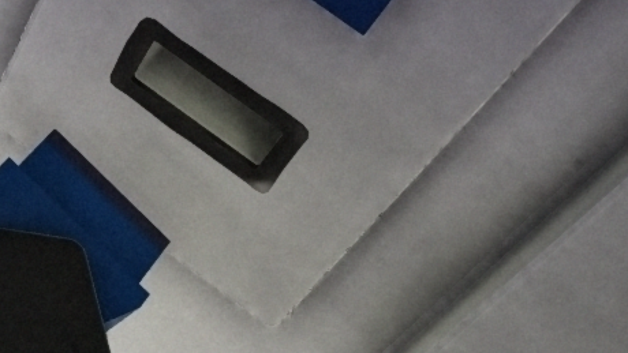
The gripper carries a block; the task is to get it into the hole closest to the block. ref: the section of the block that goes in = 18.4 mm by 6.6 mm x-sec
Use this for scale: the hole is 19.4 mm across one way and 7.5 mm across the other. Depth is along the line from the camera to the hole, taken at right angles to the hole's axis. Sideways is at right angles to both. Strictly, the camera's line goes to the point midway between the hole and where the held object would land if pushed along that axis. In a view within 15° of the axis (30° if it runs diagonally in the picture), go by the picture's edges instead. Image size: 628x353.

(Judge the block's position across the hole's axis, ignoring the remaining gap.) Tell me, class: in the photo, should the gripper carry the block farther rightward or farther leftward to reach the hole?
It should carry it farther rightward.

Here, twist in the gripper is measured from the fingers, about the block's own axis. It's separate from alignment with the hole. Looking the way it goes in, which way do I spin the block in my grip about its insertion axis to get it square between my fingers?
Counterclockwise

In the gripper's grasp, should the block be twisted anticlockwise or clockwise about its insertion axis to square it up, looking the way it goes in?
Anticlockwise

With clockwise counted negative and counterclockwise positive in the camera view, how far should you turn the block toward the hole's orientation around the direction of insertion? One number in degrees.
+12°

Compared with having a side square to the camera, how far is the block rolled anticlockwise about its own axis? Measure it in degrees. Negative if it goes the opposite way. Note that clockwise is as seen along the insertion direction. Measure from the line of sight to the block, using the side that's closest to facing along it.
-5

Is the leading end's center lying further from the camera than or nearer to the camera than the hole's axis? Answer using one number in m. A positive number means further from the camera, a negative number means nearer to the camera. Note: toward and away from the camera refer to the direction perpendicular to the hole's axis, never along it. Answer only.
0.0044

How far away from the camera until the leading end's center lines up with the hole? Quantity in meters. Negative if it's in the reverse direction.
-0.0044

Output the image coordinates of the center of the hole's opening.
(204, 105)

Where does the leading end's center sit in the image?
(97, 198)

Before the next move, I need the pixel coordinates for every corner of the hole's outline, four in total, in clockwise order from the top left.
(153, 38), (284, 132), (255, 171), (129, 79)

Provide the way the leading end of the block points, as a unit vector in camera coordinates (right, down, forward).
[0.51, -0.55, 0.67]

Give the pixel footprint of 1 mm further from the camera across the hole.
6.4

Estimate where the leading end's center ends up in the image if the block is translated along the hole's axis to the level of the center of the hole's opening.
(171, 113)

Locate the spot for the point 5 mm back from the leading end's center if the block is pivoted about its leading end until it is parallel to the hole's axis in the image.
(76, 222)

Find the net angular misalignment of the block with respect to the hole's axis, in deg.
1 deg

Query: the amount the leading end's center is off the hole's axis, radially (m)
0.0050 m
